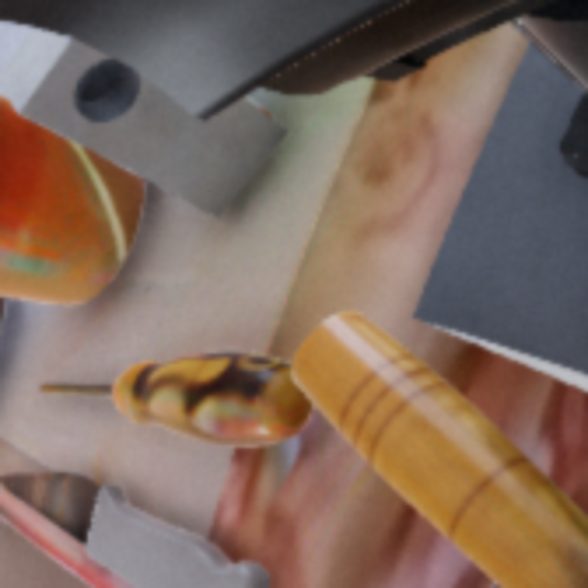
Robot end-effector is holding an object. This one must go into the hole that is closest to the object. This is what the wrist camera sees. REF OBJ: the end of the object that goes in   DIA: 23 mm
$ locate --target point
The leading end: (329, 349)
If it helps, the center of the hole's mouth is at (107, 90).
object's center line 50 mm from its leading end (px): (485, 495)
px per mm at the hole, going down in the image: 2.4
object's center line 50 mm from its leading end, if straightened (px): (460, 496)
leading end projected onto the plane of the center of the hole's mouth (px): (97, 88)

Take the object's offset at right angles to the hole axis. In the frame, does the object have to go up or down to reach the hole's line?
It has to go down in the frame.

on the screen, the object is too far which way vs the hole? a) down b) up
b

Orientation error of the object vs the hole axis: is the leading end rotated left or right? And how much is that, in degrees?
left, 6 degrees

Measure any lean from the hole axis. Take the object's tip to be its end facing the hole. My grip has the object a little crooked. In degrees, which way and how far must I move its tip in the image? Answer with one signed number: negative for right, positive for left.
-6°

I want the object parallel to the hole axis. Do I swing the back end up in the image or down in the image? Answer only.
up

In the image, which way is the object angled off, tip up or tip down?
Tip up
